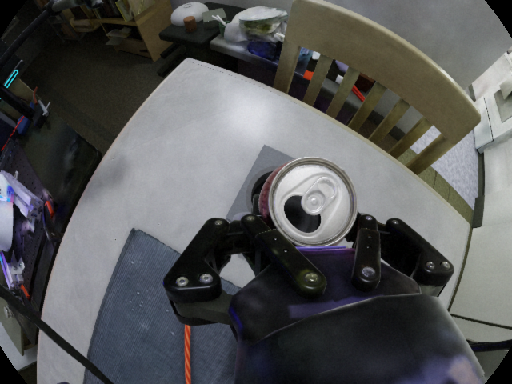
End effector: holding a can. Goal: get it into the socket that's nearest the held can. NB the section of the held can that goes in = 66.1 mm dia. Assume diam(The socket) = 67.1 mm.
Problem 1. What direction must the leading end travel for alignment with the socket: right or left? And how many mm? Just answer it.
left, 11.3 mm

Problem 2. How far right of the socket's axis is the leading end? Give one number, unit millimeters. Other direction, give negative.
11.3

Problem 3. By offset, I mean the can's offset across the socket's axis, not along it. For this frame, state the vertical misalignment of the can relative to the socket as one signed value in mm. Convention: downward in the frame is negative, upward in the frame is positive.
-24.9 mm

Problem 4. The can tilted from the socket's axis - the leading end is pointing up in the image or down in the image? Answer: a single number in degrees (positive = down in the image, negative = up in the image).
-1.8

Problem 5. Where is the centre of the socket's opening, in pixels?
[279, 197]

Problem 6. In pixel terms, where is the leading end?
[290, 217]

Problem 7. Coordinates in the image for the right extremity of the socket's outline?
[306, 197]

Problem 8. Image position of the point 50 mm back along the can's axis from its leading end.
[296, 213]

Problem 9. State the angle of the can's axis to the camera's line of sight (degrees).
8.5 degrees

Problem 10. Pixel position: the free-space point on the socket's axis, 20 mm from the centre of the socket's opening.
[282, 193]

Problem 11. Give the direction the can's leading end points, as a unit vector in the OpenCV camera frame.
[0.04, 0.20, 0.98]

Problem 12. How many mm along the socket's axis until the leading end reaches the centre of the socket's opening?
Unclear from nearly end-on: roughly 0 to 13 mm. A side view would settle it.

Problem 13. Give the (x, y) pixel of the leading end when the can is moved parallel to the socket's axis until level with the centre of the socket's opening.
[289, 218]

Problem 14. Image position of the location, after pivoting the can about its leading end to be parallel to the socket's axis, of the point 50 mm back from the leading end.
[300, 211]
